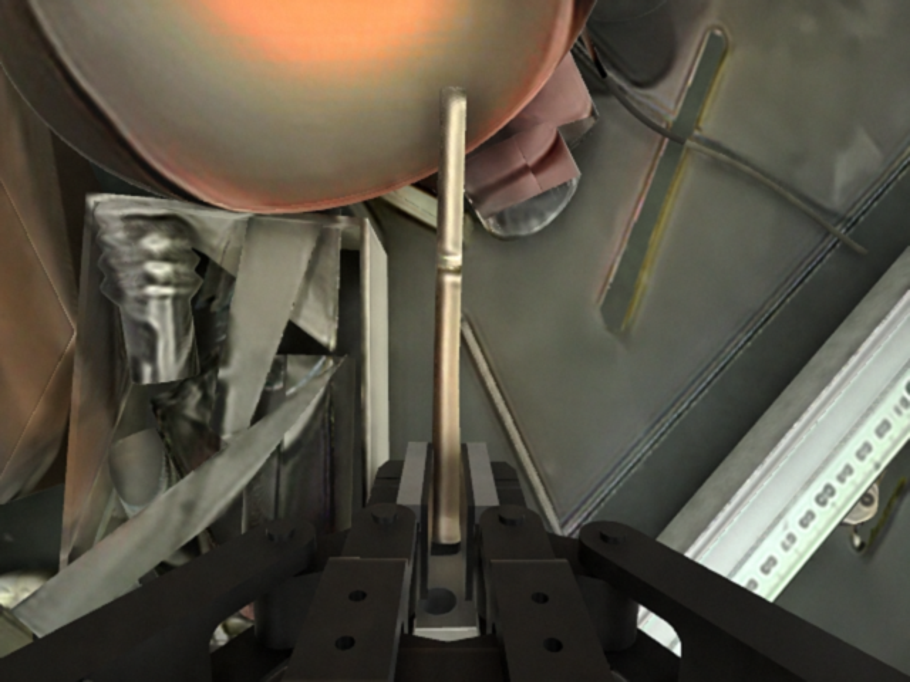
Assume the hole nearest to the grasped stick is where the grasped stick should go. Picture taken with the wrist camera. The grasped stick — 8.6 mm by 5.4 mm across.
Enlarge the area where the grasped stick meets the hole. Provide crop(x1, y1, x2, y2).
crop(360, 450, 520, 610)
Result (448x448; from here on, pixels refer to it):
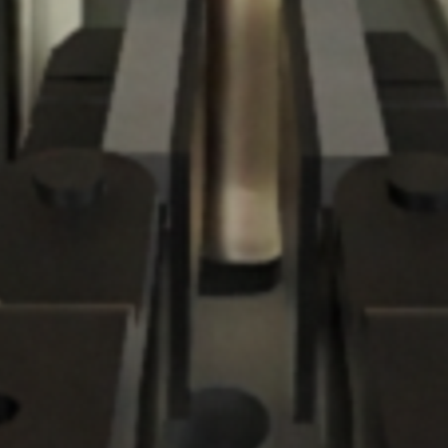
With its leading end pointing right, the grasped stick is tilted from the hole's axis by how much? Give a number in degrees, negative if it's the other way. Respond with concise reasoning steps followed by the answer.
Leading end at (239, 250)
20 mm back along its center line: (242, 63)
If it were straight, that would be at (237, 67)
The difference has a component of 5.4 px right
At about 10.5 px/mm, that's 5.4 / 10.5 = 0.5 mm
Its rear end leans asin(0.5 / 20) = 1° that way, so its leading end points left
Answer: -1
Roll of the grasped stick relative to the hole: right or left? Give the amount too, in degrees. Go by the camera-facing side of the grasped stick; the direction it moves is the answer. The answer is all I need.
1 degree right
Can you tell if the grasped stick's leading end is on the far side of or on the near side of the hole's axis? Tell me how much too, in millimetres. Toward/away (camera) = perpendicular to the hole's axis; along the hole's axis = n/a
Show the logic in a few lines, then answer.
Leading end at (239, 250), hole at (220, 266)
Gap along the axis ≈ 0.4 mm
Pushed straight in, it lands at (239, 253)
Its miss has a component of 12.0 px to the far side
Scale that way ≈ 6.4 px/mm
Offset = 12.0 / 6.4 = 1.9 mm
Answer: 1.9 mm to the far side
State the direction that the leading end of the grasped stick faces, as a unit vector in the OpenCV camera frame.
[-0.02, 0.97, 0.24]
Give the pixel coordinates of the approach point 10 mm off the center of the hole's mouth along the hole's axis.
(218, 175)
